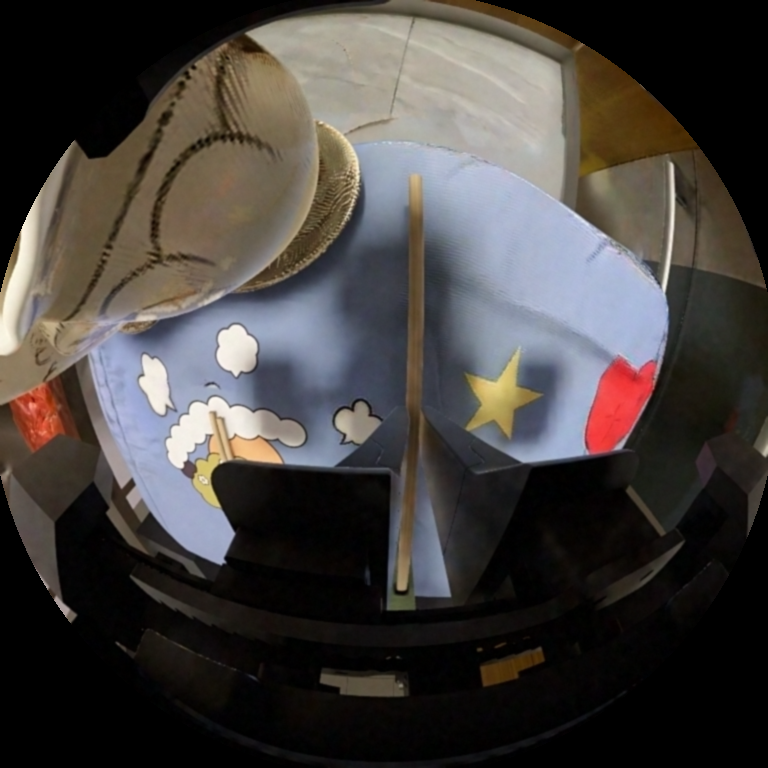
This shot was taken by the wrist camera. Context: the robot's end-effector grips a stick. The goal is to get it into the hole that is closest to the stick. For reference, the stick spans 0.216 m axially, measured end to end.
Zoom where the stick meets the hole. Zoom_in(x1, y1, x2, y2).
zoom_in(350, 540, 450, 640)
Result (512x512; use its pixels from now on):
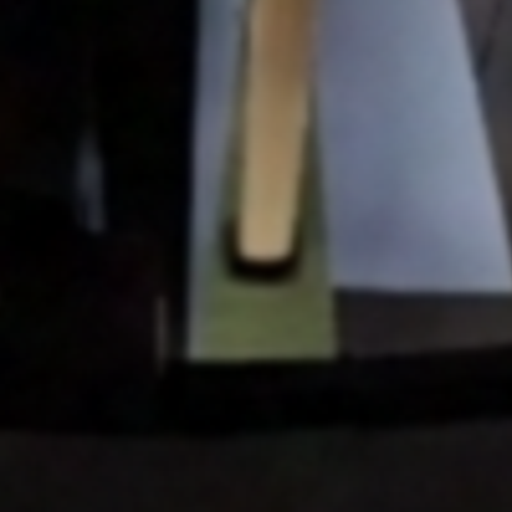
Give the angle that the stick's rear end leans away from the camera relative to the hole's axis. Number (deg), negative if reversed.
5
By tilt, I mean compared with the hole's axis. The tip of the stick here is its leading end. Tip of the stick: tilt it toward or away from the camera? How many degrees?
Away, 5°
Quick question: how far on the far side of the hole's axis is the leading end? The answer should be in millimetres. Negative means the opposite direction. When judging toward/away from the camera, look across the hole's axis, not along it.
1
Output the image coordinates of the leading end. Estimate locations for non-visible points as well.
(264, 241)
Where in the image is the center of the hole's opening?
(261, 250)
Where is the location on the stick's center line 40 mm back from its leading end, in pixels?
(280, 64)
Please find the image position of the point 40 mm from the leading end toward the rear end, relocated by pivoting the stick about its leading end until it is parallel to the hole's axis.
(314, 102)
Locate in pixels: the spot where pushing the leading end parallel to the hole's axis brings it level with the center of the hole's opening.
(263, 245)
